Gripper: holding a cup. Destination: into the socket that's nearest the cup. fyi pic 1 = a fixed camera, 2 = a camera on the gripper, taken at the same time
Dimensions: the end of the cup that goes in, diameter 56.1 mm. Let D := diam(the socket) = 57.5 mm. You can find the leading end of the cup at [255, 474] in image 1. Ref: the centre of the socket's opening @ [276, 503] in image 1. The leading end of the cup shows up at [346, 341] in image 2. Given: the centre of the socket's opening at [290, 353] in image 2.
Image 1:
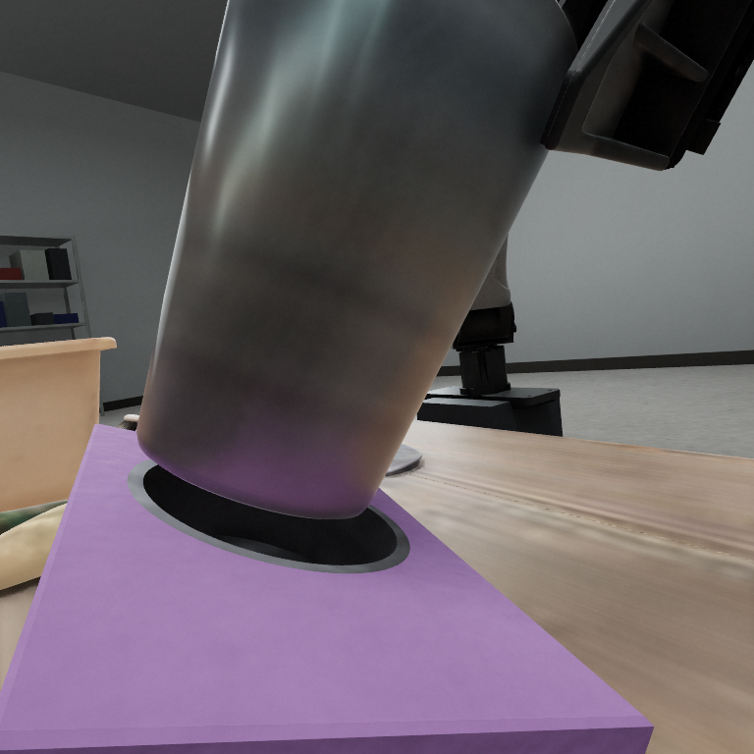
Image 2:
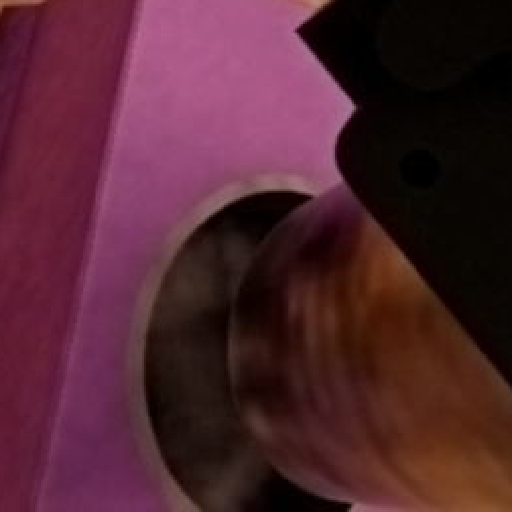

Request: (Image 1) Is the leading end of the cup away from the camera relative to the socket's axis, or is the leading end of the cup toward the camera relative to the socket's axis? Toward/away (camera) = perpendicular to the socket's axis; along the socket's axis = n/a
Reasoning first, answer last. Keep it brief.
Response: Image 1: leading end at [255, 474], socket at [276, 503]
Image 2: leading end at [346, 341], socket at [290, 353]
Let g be the gap along the axis, d the offset away from image 1's camera, and s the offset to the right in image 1
s ≈ -6.4 mm
In image 1 it looks 4.6 mm out along the axis: 0.95 g + 0.3 d + 0.01 s = 4.6
In image 2 it looks 0.0 mm across the axis (down is positive): 0.83 d - 0.56 s = 0.0
Solving: g = 6.3 mm, d = -4.3 mm
Final answer: Toward

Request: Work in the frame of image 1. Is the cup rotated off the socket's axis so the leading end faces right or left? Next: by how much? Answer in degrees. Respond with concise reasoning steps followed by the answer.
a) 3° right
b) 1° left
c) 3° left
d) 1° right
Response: Leading end at [255, 474]
50 mm back along its center line: [332, 258]
If it were straight, that would be at [323, 253]
The difference has a component of 10.4 px right
At about 4.69 px/mm, that's 10.4 / 4.69 = 2.2 mm
Its rear end leans asin(2.2 / 50) = 3° that way, so its leading end points left
Final answer: c

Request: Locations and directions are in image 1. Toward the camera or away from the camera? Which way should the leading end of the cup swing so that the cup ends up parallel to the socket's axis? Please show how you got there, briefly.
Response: If it were straight, the cup would be seen about 75° from end-on
It's seen about 76° from end-on
Its rear end leans 76 - 75 = 1° away from the camera, so its leading end points toward the camera
Final answer: Away
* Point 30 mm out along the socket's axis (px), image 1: [315, 377]
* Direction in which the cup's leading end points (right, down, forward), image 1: [-0.34, 0.94, -0.01]
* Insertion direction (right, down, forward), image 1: [-0.30, 0.95, 0.03]
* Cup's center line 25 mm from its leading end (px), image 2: [437, 321]
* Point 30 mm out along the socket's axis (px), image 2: [404, 328]
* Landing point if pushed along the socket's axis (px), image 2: [324, 345]
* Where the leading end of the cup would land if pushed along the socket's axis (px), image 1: [246, 502]

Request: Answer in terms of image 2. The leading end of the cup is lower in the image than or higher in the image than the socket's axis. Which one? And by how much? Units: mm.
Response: 0.0 mm
